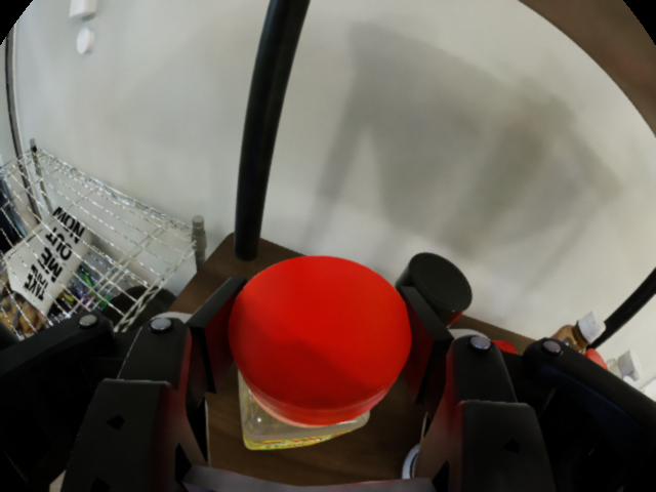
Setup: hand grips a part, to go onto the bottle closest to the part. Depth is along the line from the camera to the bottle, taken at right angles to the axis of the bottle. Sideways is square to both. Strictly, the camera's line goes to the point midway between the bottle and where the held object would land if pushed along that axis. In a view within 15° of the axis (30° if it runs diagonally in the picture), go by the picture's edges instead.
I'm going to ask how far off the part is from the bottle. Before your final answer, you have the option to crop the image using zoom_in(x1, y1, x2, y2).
zoom_in(160, 240, 410, 490)
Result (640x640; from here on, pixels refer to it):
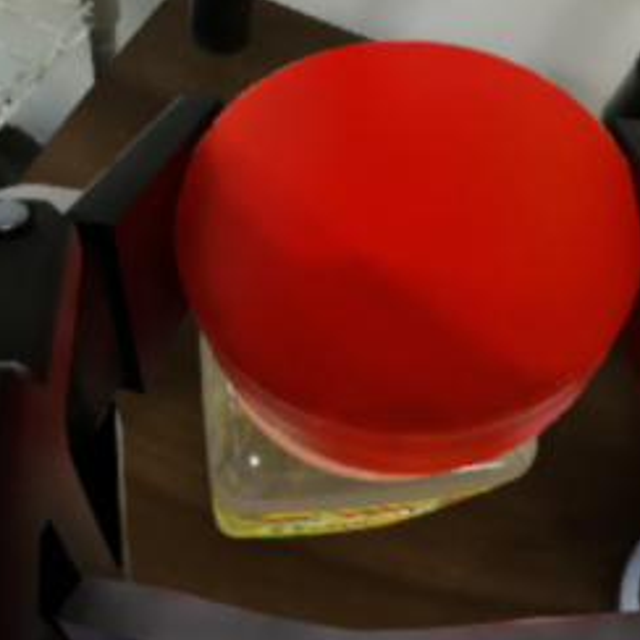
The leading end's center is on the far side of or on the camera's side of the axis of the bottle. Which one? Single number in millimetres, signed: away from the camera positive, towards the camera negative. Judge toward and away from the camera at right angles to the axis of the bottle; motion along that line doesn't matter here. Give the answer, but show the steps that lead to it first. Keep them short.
Leading end at (407, 278), bottle at (381, 318)
Gap along the axis ≈ 17.3 mm
Pushed straight on, it lands at (380, 322)
Its miss has a component of 3.7 px towards the camera
Scale that way ≈ 5.66 px/mm
Offset = 3.7 / 5.66 = 0.7 mm
Answer: -0.7
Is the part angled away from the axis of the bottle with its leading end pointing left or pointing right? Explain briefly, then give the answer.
Leading end at (407, 278)
20 mm back along its center line: (412, 194)
If it were straight, that would be at (450, 204)
The difference has a component of 38.2 px left
At about 8.91 px/mm, that's 38.2 / 8.91 = 4.3 mm
Its tail end leans asin(4.3 / 20) = 12° that way, so its leading end points right
Answer: Right
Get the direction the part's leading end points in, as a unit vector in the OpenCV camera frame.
[-0.05, 0.77, 0.64]
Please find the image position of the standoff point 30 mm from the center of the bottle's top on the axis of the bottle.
(434, 230)
